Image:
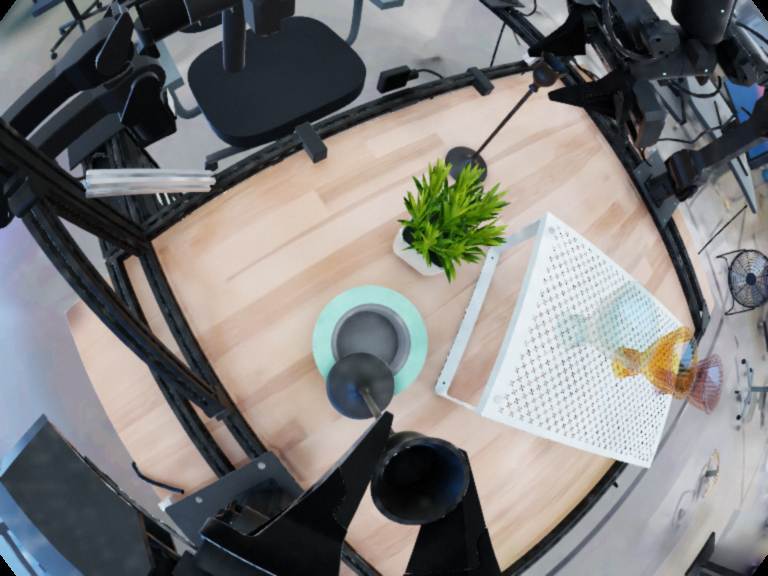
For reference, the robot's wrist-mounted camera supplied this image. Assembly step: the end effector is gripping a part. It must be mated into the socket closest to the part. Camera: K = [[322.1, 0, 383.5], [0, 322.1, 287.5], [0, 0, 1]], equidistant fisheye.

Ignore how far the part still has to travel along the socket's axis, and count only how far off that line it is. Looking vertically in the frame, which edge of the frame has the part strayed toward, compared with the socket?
The bottom edge
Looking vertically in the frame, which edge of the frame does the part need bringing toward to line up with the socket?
The top edge
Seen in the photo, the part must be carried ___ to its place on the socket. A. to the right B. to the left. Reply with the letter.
A
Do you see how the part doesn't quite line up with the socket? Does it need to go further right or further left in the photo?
It needs to go further right.
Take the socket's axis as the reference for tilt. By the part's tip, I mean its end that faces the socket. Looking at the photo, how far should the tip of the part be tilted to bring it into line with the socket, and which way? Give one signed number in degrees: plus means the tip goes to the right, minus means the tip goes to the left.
-2°
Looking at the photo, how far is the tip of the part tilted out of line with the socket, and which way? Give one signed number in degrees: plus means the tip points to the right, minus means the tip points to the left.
2°
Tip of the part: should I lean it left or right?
Left.
